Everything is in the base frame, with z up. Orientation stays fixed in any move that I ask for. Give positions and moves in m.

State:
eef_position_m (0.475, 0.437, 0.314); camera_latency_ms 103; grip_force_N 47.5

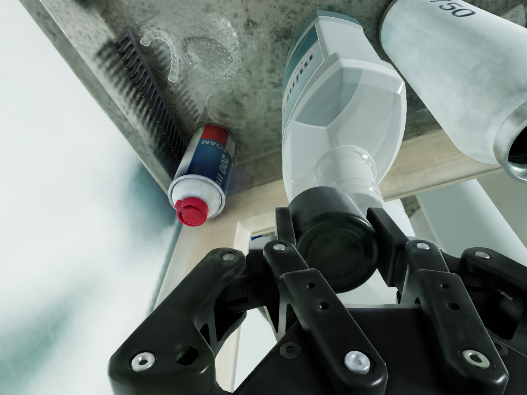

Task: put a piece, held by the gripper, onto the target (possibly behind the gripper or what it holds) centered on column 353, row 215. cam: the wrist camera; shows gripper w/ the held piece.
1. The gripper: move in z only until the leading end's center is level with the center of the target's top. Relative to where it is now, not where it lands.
(0.000, 0.000, -0.008)
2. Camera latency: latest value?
103 ms
